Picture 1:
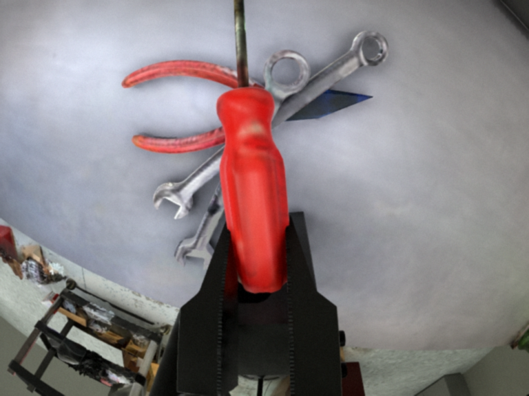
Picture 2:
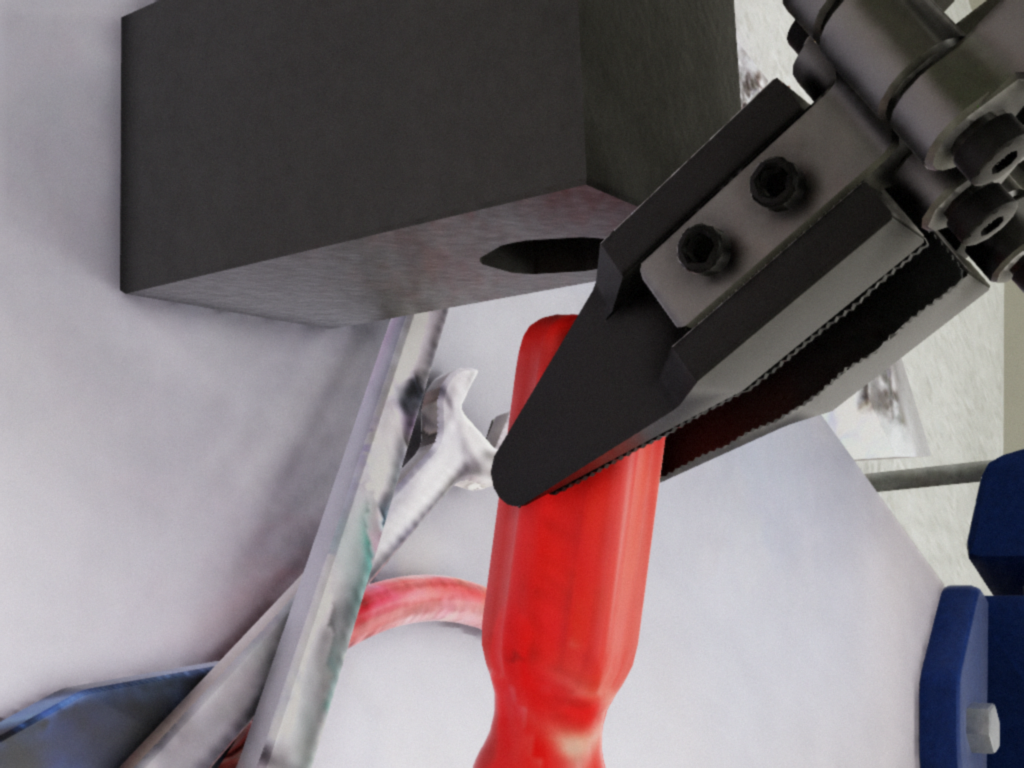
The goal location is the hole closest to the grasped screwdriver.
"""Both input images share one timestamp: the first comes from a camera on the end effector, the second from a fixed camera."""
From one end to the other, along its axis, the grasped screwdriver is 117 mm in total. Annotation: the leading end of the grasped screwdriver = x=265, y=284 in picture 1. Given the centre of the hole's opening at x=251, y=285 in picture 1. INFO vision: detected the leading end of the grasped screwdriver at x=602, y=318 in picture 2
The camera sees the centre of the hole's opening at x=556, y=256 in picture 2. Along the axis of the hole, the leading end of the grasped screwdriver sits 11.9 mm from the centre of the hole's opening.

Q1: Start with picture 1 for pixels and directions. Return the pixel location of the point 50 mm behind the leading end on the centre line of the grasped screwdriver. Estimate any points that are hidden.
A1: x=250, y=146
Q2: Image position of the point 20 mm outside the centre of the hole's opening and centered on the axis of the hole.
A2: x=244, y=249
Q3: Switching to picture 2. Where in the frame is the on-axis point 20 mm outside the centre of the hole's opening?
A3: x=562, y=392
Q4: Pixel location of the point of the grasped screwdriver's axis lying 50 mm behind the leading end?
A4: x=549, y=688
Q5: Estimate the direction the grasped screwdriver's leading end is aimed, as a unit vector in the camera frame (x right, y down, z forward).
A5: [0.14, -0.99, 0.00]
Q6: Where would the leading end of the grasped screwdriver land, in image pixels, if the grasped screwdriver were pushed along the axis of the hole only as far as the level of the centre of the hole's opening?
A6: x=598, y=232
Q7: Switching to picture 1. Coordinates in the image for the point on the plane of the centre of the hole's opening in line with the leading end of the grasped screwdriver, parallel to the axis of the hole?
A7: x=268, y=304
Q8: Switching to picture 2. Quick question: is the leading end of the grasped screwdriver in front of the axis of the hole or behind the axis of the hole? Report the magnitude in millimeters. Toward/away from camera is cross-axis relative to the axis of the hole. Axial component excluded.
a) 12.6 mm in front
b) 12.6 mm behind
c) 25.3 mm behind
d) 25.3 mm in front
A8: a
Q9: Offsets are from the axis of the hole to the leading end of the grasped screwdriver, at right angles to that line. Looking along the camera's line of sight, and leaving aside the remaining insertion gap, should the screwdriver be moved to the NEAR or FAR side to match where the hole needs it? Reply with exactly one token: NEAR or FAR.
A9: FAR
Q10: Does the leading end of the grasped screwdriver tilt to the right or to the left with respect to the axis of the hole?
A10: right
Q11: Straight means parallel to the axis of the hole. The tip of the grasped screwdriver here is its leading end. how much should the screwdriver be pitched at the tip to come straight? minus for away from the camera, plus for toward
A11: -6°
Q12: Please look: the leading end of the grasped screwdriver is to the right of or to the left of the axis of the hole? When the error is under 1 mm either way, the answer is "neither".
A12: right
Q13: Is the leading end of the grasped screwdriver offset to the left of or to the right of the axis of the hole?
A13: right
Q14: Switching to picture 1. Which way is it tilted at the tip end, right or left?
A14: left
